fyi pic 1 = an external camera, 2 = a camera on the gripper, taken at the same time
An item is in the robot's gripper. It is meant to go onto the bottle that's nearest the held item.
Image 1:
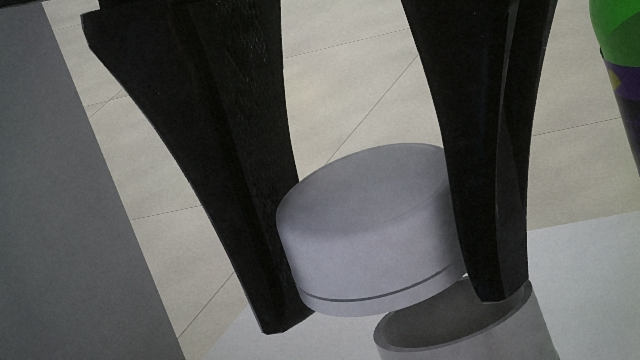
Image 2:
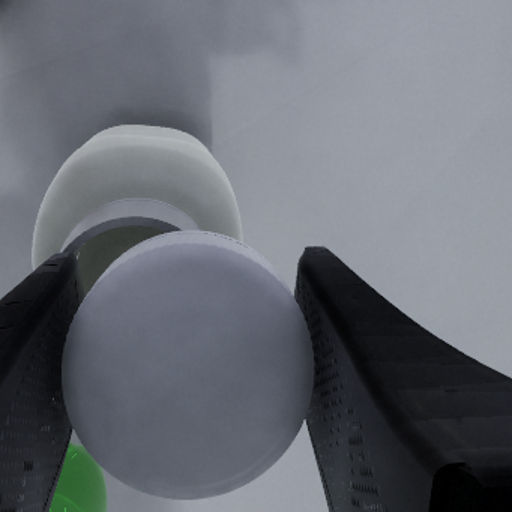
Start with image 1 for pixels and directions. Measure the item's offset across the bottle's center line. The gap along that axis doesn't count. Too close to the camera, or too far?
Too far.
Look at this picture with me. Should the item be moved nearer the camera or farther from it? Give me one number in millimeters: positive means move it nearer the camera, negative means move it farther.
+6.9 mm
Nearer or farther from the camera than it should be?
farther
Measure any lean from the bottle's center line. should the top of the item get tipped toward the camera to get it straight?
no
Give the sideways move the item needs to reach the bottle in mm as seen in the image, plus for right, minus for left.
+8.2 mm
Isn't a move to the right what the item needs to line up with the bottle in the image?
Yes
